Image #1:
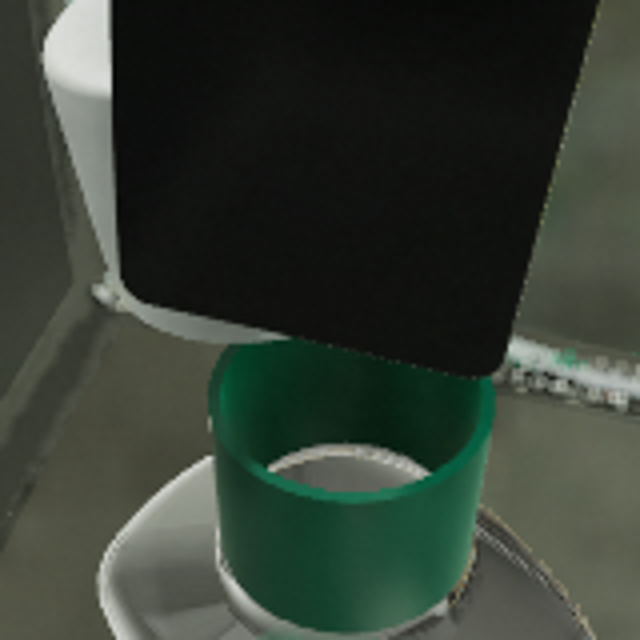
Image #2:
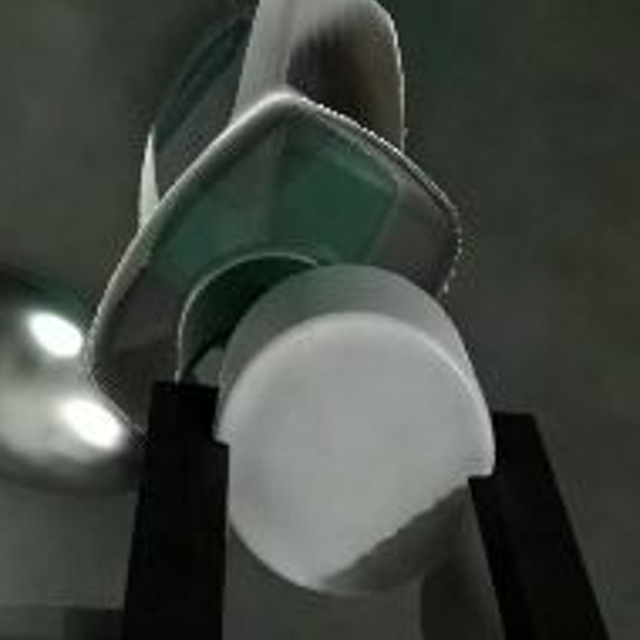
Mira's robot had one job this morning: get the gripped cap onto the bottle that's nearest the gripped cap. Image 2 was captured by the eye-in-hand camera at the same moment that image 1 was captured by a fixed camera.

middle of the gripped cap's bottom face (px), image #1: [275, 229]
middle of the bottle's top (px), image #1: [352, 390]
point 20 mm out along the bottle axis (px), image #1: [365, 150]
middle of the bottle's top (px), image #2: [274, 413]
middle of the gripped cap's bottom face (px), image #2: [345, 390]
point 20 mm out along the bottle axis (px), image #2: [276, 524]
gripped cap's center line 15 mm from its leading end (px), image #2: [351, 443]
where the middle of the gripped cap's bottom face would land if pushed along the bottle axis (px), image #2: [341, 350]
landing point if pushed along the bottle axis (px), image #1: [276, 320]

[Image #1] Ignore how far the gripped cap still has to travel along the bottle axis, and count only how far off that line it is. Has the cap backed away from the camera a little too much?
Yes

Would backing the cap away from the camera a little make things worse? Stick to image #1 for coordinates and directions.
Yes

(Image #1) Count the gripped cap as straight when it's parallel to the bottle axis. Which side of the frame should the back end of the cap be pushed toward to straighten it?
Right

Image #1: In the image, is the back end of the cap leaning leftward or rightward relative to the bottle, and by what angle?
Leftward, 10°

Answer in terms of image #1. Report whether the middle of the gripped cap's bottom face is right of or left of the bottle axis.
left

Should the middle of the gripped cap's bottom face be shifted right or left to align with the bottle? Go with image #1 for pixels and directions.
right
